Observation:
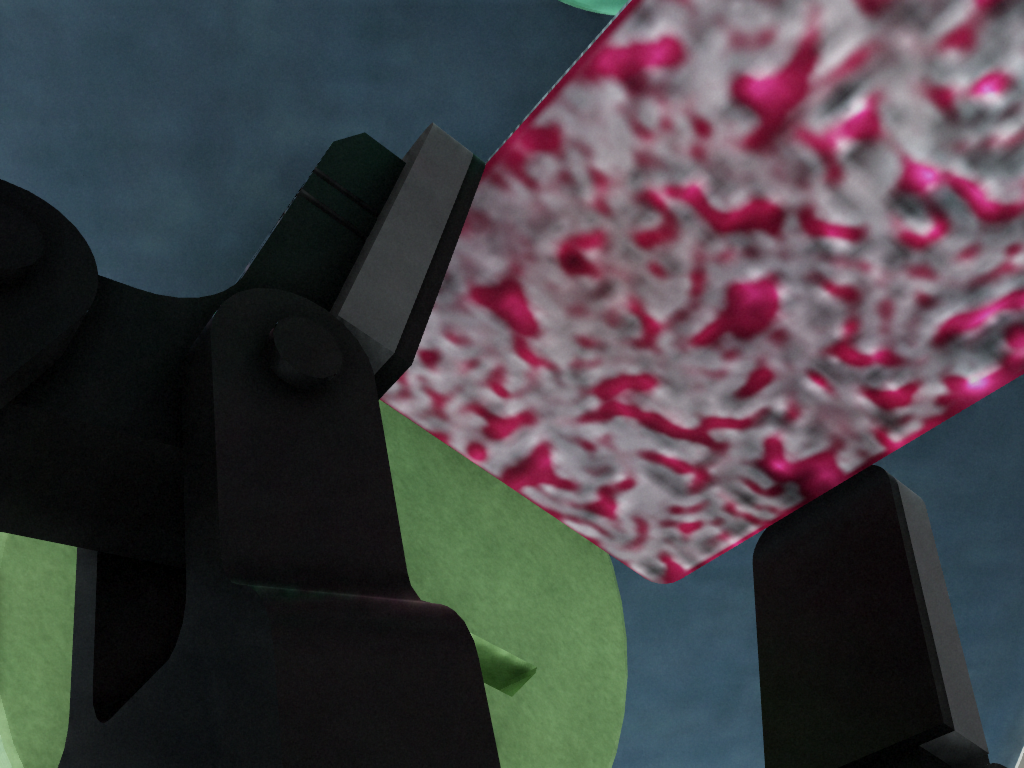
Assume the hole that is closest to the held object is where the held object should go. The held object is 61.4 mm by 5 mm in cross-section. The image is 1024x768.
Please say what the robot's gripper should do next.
Tilt the held object's tail end 9.2° to the left and 9.6° toward the bottom of the picture, pivoting on its leading end. Shift the held object 0.0089 m to the left and 0.0087 m toward the bottom of the picture. Then slide it straight in.

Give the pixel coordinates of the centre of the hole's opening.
(358, 596)

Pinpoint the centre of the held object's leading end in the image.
(506, 479)

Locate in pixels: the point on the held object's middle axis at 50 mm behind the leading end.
(794, 247)

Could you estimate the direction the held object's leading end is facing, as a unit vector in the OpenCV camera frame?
[-0.61, 0.55, 0.57]

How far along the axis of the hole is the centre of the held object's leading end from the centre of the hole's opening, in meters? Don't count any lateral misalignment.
0.0299 m

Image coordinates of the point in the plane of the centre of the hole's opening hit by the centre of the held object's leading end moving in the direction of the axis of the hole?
(415, 552)
